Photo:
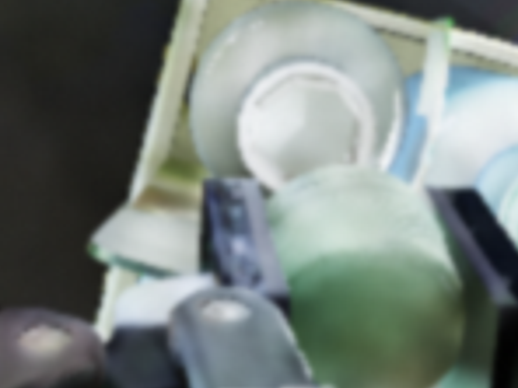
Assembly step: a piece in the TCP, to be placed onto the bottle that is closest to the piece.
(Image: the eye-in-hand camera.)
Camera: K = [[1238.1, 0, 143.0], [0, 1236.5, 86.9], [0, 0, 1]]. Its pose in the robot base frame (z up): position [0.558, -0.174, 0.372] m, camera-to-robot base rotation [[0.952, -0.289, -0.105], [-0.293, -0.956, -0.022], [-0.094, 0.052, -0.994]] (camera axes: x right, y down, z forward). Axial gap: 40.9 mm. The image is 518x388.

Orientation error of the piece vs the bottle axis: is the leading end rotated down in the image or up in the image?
up
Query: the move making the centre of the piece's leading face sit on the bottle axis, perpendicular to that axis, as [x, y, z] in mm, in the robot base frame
[0.6, 11.1, 0.0]
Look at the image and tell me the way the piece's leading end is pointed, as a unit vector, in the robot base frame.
[0.01, 0.38, -0.92]
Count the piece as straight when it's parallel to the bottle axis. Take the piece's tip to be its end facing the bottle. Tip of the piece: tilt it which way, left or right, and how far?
6° to the right
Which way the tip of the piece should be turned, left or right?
It should be turned to the right.
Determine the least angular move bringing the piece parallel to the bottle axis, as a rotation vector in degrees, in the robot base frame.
[-23, 1, 0]
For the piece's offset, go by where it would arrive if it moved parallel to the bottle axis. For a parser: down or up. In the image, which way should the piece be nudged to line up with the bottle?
up
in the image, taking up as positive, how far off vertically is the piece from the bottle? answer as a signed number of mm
-10.8 mm
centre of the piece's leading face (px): [340, 245]
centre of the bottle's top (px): [309, 137]
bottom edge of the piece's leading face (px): [334, 322]
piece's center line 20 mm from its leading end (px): [367, 334]
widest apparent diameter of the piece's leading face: 187 px
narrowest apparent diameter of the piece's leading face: 156 px
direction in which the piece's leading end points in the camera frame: [-0.01, -0.42, 0.91]
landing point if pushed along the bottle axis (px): [325, 202]
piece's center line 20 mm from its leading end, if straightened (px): [351, 275]
